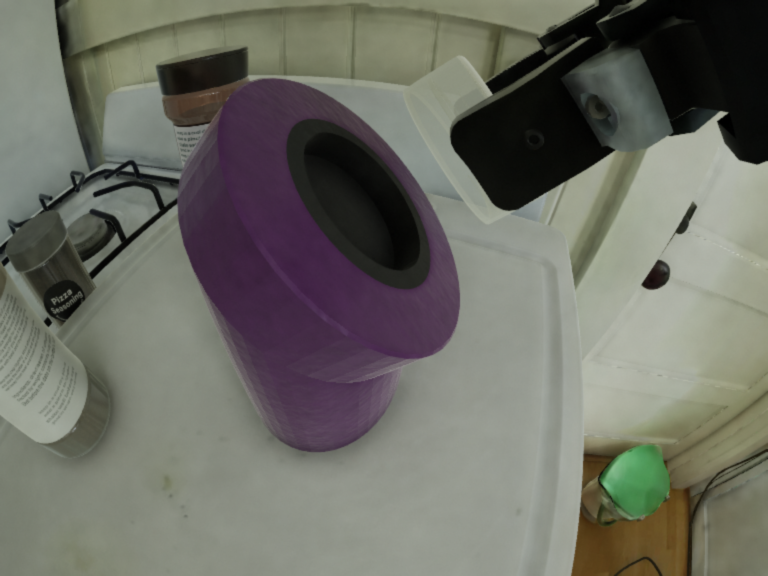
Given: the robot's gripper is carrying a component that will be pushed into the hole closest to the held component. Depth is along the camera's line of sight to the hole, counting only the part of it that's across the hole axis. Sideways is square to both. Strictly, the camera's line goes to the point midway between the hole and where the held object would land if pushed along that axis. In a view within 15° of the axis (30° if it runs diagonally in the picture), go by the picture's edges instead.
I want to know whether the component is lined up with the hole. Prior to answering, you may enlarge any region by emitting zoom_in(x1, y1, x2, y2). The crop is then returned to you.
zoom_in(240, 60, 550, 370)
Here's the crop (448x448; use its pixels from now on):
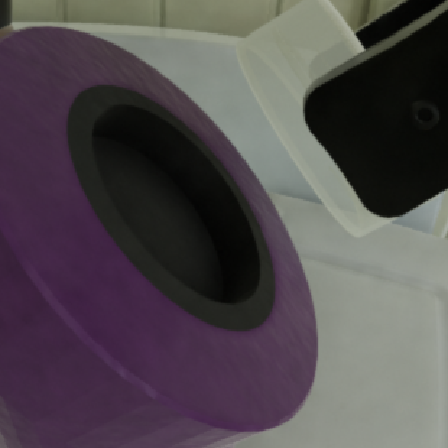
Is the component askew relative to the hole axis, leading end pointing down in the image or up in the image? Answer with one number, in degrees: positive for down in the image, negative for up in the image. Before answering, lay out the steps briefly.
Leading end at [304, 136]
10 mm back along its center line: [348, 110]
If it were straight, that would be at [347, 108]
The difference has a component of 2.9 px down in the image
At about 5.36 px/mm, that's 2.9 / 5.36 = 0.5 mm
Its tail end leans asin(0.5 / 10) = 3° that way, so its leading end points up in the image
Answer: -3
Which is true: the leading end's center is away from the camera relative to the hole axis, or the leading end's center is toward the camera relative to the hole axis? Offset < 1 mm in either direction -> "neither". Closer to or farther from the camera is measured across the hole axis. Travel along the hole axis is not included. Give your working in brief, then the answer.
Leading end at [304, 136], hole at [185, 197]
Gap along the axis ≈ 25.3 mm
Pushed straight in, it lands at [205, 205]
Its miss has a component of 11.0 px away from the camera
Scale that way ≈ 2.02 px/mm
Offset = 11.0 / 2.02 = 5.4 mm
Answer: Away
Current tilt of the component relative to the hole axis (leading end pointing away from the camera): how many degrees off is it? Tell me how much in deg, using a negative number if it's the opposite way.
-1
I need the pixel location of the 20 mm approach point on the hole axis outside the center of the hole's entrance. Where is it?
[265, 139]
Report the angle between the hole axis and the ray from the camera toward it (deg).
65°
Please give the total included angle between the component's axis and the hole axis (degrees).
3°
